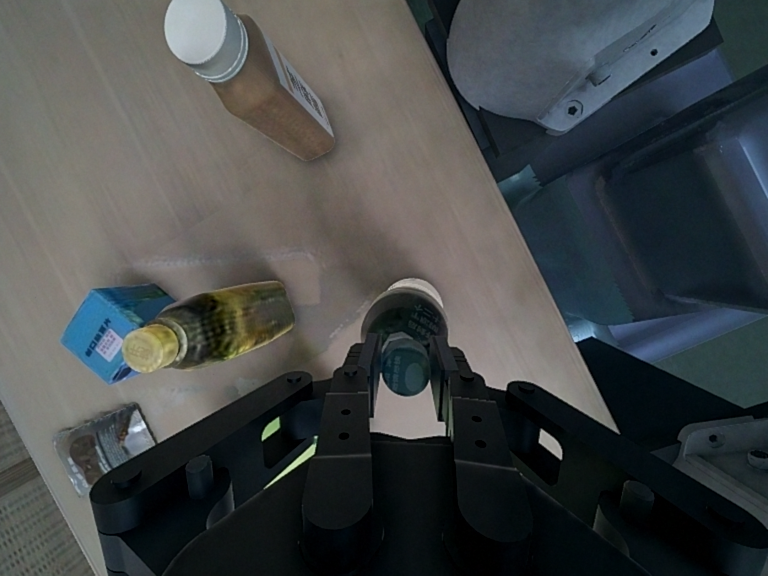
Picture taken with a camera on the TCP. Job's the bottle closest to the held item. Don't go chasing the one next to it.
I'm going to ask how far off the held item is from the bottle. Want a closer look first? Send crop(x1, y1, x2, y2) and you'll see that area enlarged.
crop(330, 300, 440, 410)
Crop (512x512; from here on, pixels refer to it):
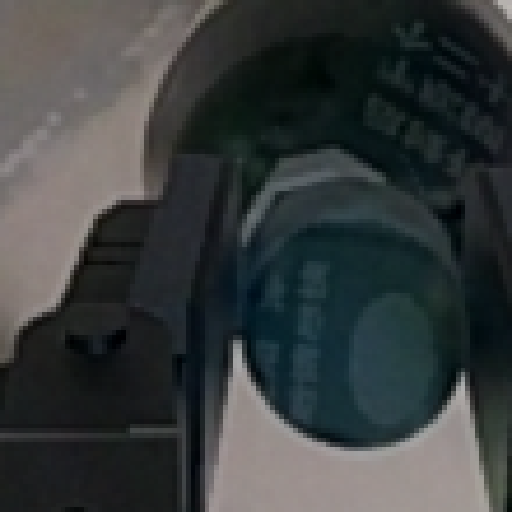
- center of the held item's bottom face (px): (349, 285)
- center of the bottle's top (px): (317, 245)
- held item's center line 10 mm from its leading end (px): (351, 321)
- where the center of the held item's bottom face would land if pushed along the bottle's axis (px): (364, 214)
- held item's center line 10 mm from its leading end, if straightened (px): (342, 318)
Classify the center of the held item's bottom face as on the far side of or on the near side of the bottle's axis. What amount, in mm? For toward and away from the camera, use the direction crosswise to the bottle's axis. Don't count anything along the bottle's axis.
near side, 5.7 mm
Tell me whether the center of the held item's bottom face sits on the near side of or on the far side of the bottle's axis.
near side
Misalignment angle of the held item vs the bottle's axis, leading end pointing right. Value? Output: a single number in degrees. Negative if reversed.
-5.9
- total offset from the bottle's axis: 7.4 mm
